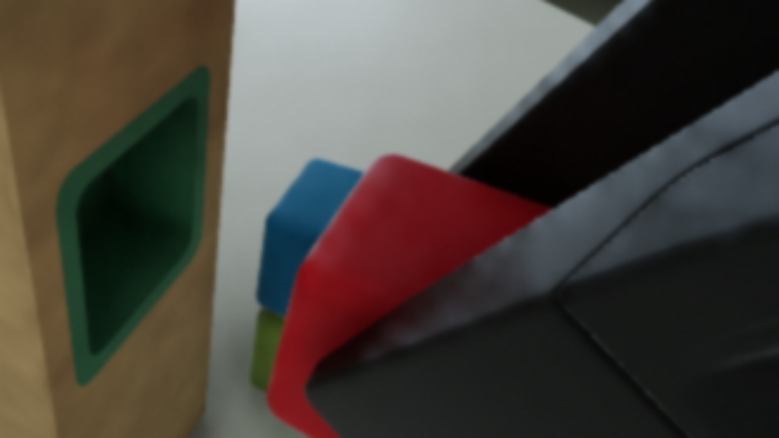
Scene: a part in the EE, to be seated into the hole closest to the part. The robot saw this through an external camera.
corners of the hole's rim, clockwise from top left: [74, 195], [198, 88], [192, 245], [90, 364]
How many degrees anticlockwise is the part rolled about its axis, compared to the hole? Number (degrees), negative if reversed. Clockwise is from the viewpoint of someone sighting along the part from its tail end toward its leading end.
2
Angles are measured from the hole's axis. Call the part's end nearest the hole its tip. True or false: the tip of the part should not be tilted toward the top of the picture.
True
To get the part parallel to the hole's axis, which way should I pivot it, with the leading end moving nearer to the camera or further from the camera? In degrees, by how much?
further, 1°
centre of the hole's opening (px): [145, 225]
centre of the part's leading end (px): [317, 278]
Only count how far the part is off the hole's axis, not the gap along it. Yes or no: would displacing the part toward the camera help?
No
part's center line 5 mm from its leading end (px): [359, 297]
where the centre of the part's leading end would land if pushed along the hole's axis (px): [142, 208]
